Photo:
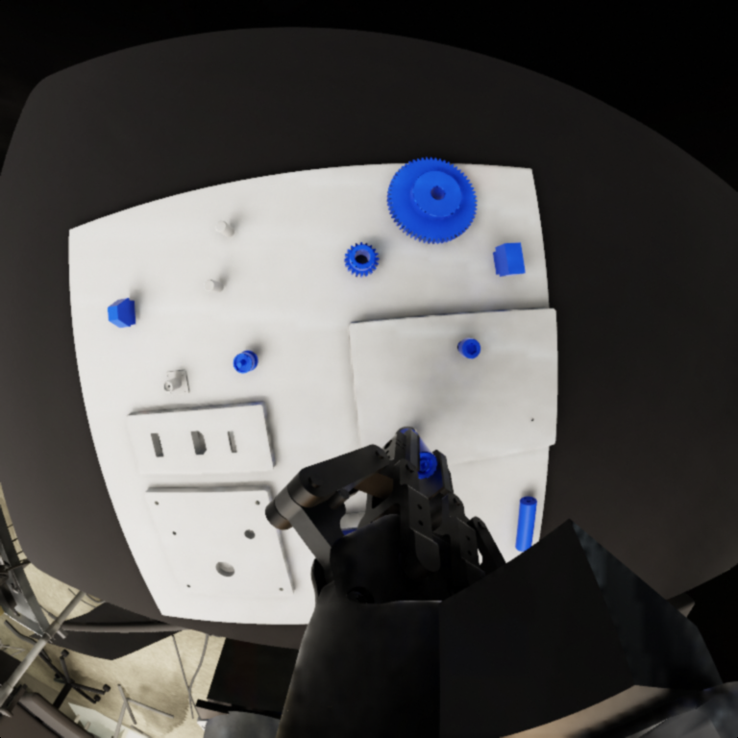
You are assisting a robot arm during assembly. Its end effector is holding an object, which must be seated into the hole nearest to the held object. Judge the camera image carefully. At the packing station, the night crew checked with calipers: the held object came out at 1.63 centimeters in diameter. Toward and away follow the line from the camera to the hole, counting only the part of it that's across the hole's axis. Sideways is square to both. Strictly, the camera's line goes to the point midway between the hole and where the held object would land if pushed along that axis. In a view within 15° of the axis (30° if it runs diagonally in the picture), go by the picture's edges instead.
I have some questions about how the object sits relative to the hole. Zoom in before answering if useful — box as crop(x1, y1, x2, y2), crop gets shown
crop(360, 400, 460, 500)
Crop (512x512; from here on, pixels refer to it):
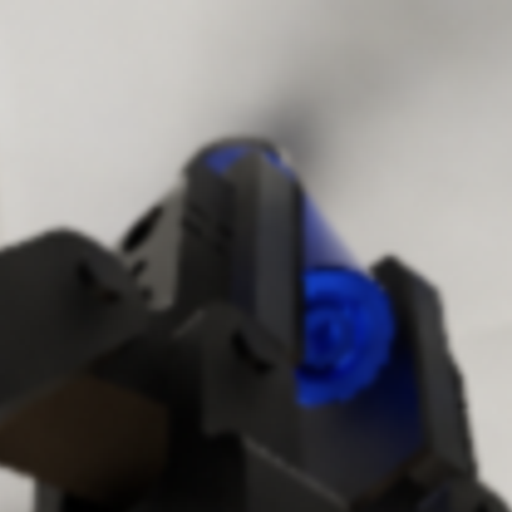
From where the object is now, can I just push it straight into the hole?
No. Tilt the object's rear end 3° left, pivoting on its leading end. Then push it straight in.
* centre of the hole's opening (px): (237, 196)
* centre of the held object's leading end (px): (237, 204)
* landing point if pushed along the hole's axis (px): (234, 199)
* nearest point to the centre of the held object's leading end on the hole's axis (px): (239, 201)
